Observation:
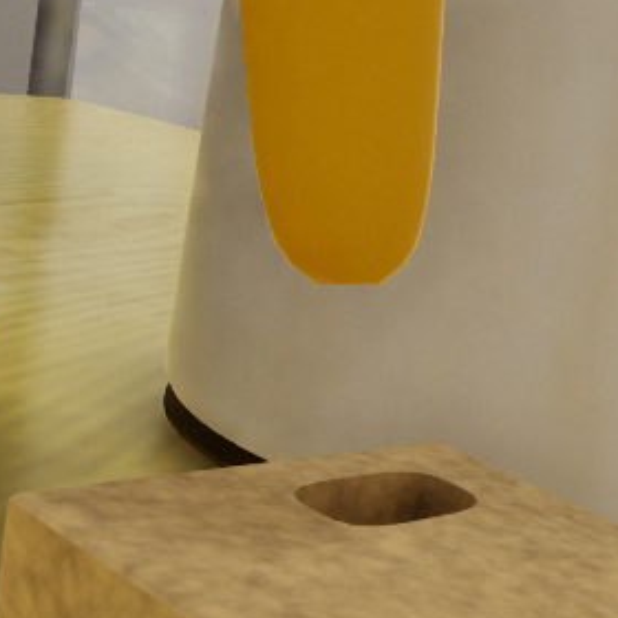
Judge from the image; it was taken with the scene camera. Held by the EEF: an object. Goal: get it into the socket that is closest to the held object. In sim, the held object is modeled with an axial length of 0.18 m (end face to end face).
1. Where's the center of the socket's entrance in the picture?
x=389, y=496
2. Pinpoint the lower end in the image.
x=348, y=284
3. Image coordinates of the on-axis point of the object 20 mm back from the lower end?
x=345, y=56
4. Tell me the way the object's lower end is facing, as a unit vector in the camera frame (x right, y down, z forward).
[0.00, 0.99, 0.14]
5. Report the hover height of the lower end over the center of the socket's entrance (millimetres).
23.2 mm
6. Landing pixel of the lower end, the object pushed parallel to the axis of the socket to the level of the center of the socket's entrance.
x=300, y=517
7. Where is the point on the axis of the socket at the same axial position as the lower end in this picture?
x=437, y=283
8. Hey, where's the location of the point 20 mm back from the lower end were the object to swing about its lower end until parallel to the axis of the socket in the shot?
x=394, y=59
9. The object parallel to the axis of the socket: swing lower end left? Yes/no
Yes
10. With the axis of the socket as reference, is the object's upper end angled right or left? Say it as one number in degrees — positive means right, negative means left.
-13
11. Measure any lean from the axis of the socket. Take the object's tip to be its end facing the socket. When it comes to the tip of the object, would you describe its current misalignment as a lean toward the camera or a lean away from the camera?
Toward
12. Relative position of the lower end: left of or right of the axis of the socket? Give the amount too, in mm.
Left, 8.3 mm
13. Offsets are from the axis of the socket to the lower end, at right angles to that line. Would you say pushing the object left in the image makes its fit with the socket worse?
Yes
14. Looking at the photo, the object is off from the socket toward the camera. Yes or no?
Yes
